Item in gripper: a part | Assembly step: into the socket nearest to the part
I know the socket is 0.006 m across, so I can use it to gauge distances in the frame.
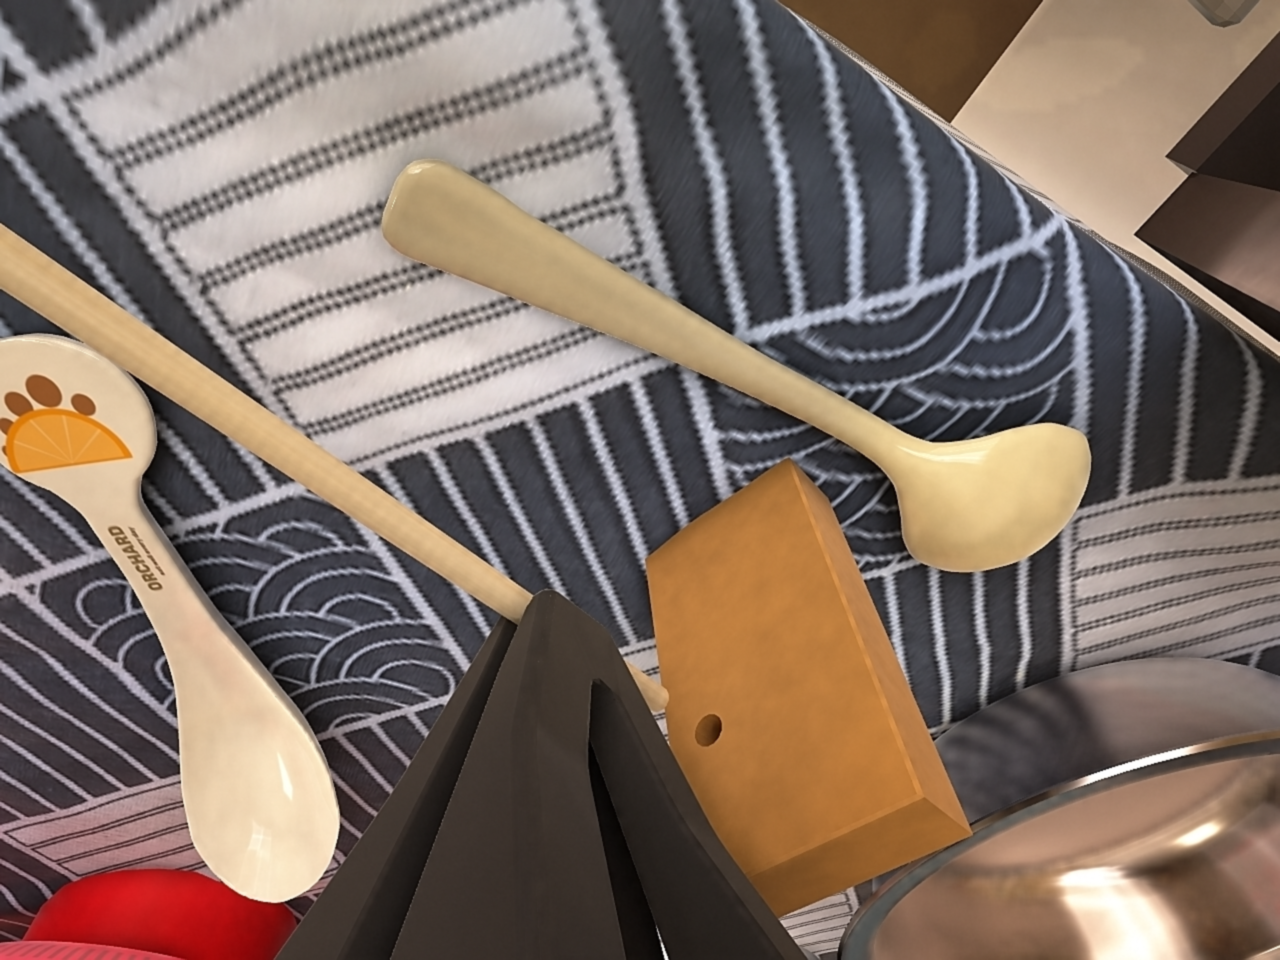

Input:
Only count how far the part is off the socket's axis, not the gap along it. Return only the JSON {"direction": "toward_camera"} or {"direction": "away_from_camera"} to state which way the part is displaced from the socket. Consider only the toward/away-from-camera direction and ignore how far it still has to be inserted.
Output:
{"direction": "toward_camera"}

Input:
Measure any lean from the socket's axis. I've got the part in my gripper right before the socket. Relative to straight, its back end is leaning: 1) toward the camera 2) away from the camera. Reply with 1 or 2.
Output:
1
